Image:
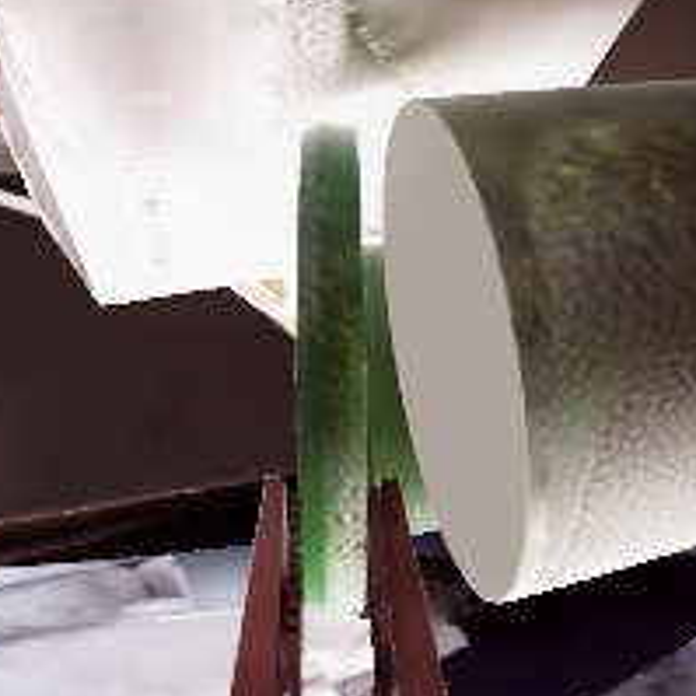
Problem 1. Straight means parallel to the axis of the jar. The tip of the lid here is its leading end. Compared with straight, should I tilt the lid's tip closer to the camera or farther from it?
Farther from the camera.
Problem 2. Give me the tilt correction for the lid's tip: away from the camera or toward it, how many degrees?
Away from the camera, 7°
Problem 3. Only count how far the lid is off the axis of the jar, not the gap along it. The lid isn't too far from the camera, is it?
Yes, it is.
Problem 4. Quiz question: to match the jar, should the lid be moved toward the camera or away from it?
Toward it
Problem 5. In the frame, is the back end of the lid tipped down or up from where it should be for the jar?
up
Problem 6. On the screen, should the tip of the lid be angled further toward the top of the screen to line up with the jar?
Yes
